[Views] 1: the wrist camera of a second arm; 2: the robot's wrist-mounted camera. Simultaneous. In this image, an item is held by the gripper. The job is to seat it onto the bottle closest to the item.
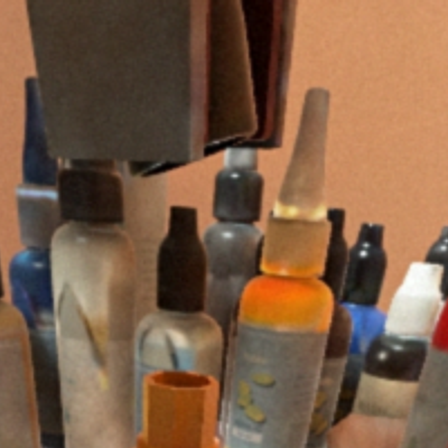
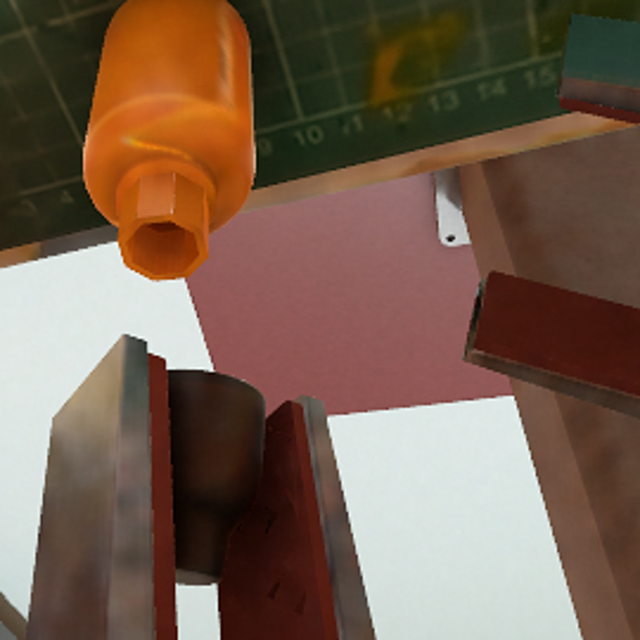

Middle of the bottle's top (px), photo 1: (181, 379)
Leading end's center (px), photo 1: (192, 157)
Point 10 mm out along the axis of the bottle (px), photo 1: (184, 317)
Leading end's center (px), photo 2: (196, 395)
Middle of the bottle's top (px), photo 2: (162, 248)
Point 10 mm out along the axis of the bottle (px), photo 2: (159, 291)
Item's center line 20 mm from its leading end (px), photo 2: (183, 539)
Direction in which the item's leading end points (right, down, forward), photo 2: [0.12, -0.86, 0.49]
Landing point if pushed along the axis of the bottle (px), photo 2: (200, 251)
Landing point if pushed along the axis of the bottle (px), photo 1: (180, 388)

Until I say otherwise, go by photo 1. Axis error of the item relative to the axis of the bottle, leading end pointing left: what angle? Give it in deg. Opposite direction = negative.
-18

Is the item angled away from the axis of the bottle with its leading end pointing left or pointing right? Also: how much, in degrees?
Right, 18°

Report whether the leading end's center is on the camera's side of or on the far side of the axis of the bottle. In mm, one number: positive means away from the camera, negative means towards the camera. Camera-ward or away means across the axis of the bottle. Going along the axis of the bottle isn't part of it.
-6

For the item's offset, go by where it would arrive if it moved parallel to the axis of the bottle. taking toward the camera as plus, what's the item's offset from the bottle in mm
+6 mm

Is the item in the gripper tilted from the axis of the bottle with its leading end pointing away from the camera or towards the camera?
Towards

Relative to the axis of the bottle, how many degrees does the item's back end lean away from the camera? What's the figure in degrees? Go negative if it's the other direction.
2
